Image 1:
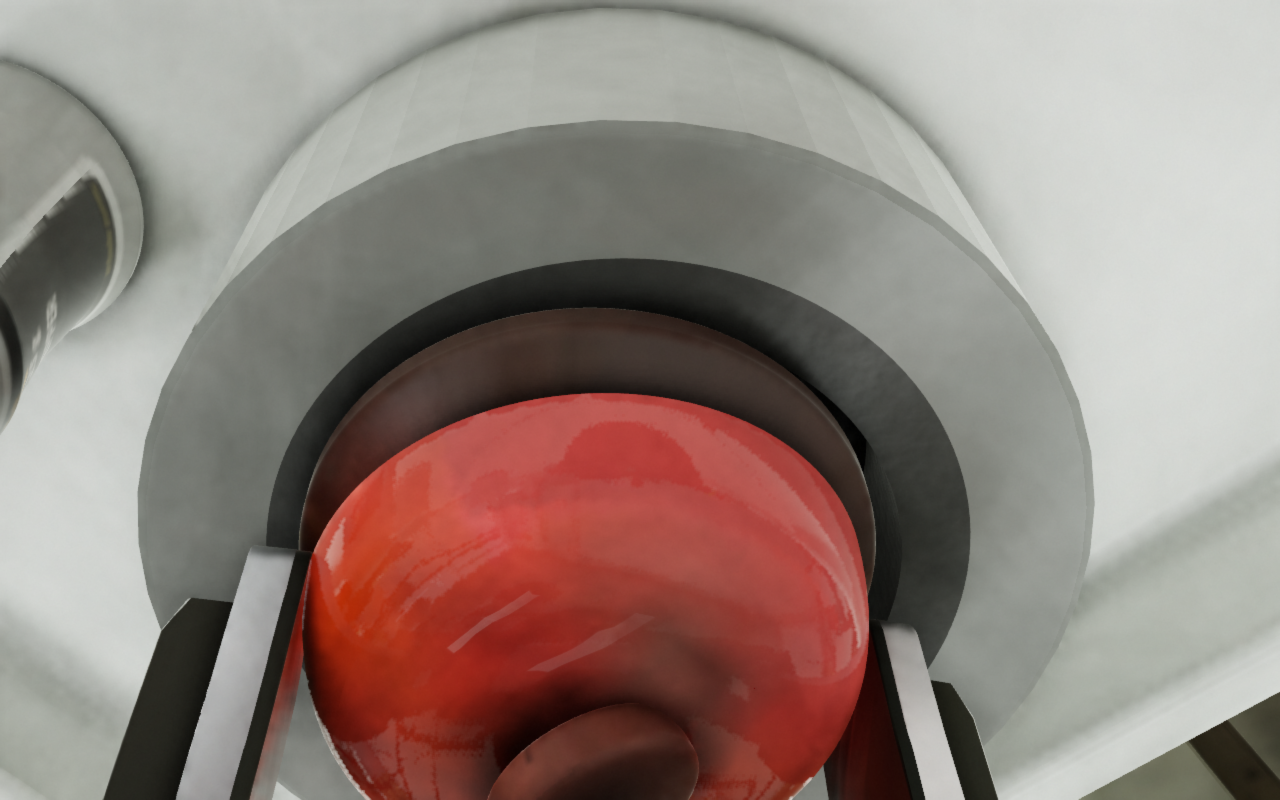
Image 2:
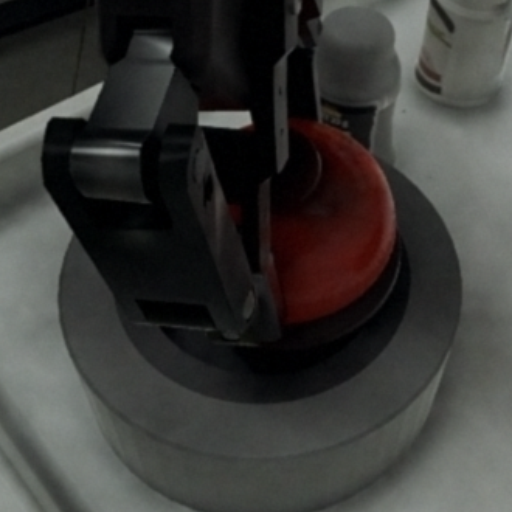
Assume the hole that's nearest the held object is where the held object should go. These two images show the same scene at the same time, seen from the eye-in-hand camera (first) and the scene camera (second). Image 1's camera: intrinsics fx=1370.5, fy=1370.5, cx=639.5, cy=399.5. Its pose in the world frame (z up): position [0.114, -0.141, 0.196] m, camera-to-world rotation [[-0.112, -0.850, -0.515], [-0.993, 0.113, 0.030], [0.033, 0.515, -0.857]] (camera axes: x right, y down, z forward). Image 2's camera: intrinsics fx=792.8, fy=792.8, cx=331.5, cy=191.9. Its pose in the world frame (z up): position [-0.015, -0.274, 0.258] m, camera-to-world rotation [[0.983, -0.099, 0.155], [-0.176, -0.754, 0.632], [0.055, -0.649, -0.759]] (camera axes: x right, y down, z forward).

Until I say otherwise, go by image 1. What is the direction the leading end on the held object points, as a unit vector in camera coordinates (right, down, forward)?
[-0.04, -0.55, 0.83]
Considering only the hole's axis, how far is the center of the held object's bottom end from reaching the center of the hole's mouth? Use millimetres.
3.6 mm
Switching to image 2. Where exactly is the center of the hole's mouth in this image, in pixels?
x=264, y=266
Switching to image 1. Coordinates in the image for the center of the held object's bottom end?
x=589, y=551
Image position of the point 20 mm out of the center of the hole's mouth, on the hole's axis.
x=624, y=679
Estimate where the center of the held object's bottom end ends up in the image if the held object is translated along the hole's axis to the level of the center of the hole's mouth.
x=589, y=534
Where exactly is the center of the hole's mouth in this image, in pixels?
x=621, y=576
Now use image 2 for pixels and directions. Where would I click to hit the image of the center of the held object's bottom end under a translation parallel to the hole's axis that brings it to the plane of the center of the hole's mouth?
x=285, y=255
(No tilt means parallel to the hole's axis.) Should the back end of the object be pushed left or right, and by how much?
Right, 2°
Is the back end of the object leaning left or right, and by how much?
Left, 2°
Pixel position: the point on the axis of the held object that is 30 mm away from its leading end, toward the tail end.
x=282, y=187
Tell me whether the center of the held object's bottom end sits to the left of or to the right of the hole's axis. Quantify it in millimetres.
right, 6.9 mm
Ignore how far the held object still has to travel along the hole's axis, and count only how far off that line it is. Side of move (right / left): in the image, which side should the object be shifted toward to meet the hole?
Left
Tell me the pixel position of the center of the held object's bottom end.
x=285, y=249
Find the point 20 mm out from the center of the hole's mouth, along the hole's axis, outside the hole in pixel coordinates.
x=263, y=227
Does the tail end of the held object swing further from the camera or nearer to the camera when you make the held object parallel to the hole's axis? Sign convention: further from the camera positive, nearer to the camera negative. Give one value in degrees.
1
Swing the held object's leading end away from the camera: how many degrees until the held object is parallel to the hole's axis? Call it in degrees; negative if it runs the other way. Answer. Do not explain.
-1
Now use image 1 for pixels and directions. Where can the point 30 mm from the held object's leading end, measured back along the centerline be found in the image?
x=592, y=727
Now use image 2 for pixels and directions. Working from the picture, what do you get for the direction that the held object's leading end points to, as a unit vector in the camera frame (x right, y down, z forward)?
[-0.01, 0.64, 0.77]
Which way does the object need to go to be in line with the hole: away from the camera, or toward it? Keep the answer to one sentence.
It needs to go toward the camera.
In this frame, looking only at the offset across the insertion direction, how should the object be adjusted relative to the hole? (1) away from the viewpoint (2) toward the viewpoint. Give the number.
2
